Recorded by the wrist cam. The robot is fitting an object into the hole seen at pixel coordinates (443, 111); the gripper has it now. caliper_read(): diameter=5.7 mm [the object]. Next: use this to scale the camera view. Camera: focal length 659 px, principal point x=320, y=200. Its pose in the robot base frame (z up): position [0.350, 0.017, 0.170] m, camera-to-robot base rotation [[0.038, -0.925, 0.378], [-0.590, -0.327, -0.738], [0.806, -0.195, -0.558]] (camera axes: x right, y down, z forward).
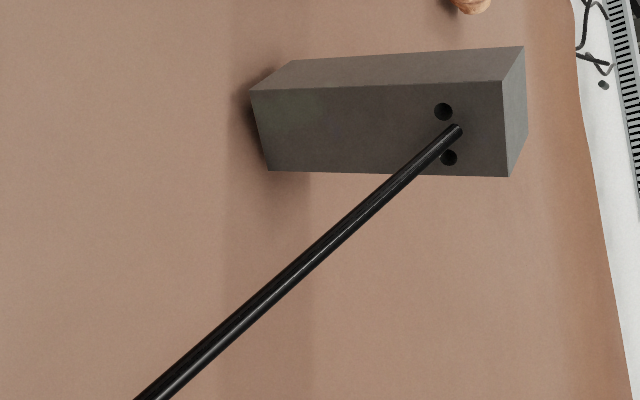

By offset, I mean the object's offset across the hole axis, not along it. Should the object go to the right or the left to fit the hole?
It should go to the left.
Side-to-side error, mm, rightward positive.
6.4 mm
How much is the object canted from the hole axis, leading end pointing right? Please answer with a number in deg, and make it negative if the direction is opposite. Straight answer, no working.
14
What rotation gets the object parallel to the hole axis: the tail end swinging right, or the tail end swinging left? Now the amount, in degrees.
14° right
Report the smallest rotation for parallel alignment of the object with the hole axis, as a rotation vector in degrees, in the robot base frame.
[11, 12, 0]
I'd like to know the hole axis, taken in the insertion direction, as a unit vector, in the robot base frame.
[0.75, -0.66, 0.00]
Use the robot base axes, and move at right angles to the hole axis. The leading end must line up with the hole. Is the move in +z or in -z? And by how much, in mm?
3.7 mm -z
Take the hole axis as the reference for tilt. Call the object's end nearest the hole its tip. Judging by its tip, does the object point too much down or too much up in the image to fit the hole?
up
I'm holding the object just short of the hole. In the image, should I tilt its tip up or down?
Down
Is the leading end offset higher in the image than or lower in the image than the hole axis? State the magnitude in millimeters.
4.2 mm lower
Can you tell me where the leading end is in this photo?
x=455, y=130
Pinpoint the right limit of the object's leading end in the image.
x=462, y=133
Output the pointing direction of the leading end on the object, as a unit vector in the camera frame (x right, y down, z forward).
[0.63, -0.51, 0.58]
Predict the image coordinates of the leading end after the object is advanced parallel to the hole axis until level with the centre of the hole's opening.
x=459, y=125
